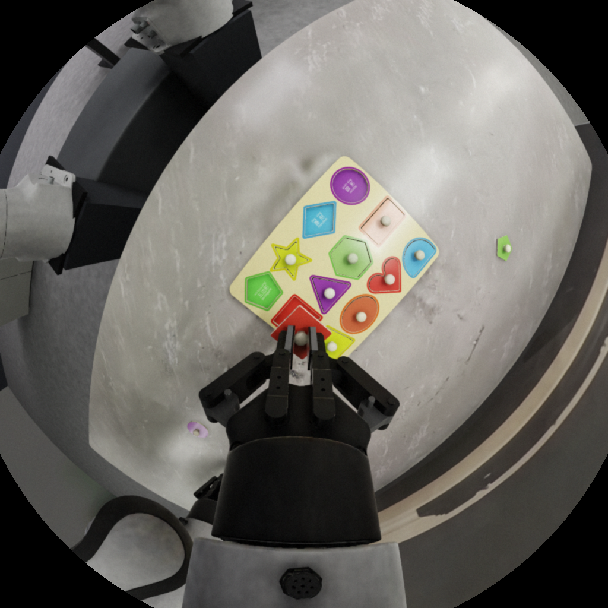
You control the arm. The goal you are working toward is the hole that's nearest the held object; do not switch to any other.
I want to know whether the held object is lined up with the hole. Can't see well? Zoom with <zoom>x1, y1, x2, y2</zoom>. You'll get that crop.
<zoom>210, 240, 340, 370</zoom>
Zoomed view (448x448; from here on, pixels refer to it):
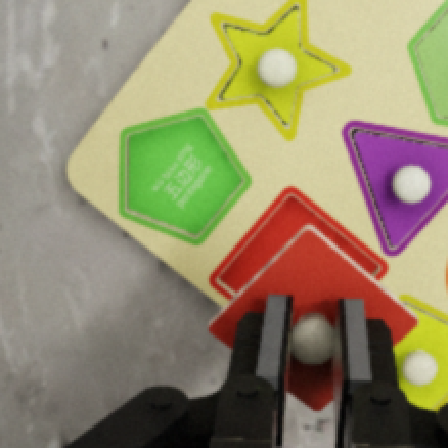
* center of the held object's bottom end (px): (313, 320)
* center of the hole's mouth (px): (298, 274)
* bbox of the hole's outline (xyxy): [215, 193, 381, 350]
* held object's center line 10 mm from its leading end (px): (312, 339)
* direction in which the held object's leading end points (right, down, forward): [0.00, -0.39, 0.92]
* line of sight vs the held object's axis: 30°
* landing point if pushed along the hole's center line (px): (312, 244)
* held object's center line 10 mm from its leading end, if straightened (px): (313, 335)
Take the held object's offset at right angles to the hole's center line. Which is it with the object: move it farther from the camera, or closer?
Move it farther from the camera, 12 mm.
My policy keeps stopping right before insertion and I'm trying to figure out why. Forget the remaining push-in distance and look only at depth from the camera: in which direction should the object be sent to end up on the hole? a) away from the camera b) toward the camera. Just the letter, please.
a
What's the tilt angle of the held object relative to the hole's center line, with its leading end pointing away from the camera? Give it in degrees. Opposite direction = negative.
-7
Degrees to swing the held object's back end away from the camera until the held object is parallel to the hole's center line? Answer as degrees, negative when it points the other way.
-7
